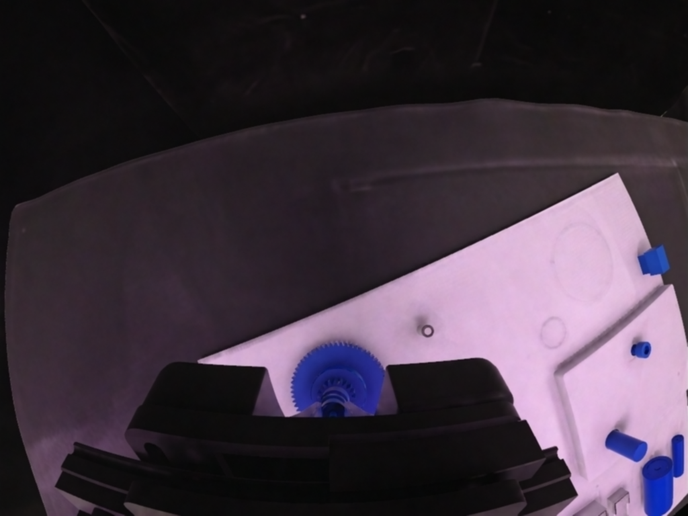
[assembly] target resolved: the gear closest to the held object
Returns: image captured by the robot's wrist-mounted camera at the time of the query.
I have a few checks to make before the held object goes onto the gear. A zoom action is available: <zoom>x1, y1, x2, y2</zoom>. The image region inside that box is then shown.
<zoom>280, 340, 380, 440</zoom>
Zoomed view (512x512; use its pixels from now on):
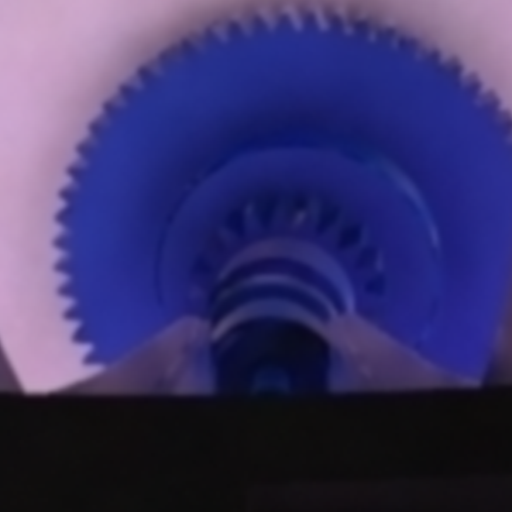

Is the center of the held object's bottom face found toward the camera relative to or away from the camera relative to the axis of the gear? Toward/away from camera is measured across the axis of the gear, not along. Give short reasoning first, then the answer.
Leading end at [272, 339], gear at [276, 327]
Gap along the axis ≈ 1.4 mm
Pushed straight on, it lands at [273, 335]
Its miss has a component of 8.3 px away from the camera
Scale that way ≈ 8.96 px/mm
Offset = 8.3 / 8.96 = 0.9 mm
Final answer: Away

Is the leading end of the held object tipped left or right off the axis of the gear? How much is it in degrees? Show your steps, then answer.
Leading end at [272, 339]
10 mm back along its center line: [271, 367]
If it were straight, that would be at [263, 366]
The difference has a component of 8.1 px right
At about 10.28 px/mm, that's 8.1 / 10.28 = 0.8 mm
Its back end leans asin(0.8 / 10) = 5° that way, so its leading end points left
Final answer: Left, 5°
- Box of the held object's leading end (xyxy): [201, 273, 342, 404]
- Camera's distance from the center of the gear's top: 18.0 cm
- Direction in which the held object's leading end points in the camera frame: [-0.02, 0.16, 0.99]
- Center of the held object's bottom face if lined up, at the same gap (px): [274, 331]
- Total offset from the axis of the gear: 0.9 mm
